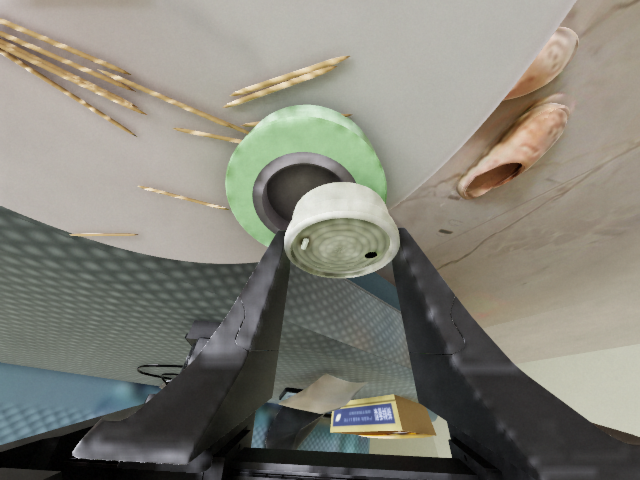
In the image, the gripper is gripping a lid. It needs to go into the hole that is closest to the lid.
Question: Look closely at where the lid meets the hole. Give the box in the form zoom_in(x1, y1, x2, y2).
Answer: zoom_in(190, 50, 470, 330)
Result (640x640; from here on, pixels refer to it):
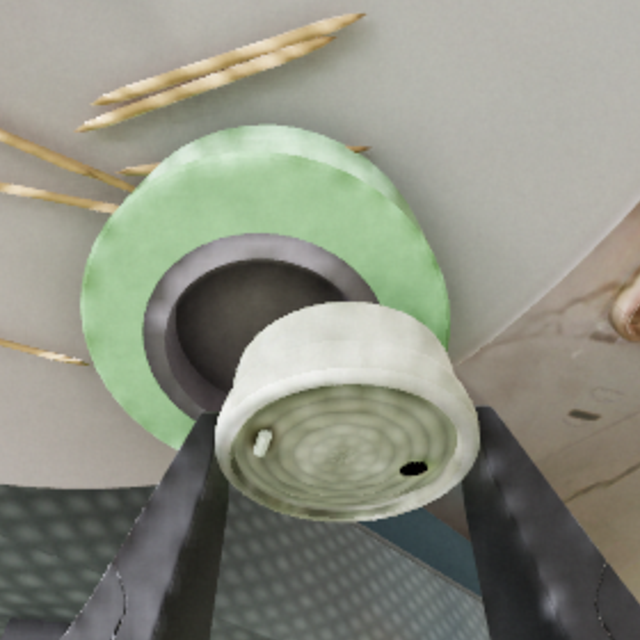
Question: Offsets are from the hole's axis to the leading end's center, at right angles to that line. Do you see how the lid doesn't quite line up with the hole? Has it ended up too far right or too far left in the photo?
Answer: It's ended up too far right.
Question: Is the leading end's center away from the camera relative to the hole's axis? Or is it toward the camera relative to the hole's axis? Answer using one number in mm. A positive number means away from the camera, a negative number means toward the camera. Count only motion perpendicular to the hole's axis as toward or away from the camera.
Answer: -4
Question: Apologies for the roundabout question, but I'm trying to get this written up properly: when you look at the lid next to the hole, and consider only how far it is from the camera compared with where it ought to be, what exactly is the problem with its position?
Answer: It's too close to the camera
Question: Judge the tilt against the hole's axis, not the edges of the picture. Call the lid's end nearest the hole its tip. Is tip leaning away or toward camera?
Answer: toward
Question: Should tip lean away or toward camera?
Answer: away
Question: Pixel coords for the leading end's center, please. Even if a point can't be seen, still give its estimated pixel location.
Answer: (341, 389)
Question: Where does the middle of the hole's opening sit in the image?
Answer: (266, 358)
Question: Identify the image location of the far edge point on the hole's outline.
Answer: (269, 431)
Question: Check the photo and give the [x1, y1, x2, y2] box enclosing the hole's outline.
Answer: [164, 258, 367, 431]
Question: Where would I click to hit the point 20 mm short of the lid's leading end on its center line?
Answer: (344, 464)
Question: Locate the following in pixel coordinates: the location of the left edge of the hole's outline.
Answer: (166, 355)
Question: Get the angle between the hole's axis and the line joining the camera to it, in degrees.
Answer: 34°
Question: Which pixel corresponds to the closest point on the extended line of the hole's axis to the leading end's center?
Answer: (261, 402)
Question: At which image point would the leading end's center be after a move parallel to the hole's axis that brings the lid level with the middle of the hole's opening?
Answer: (337, 345)
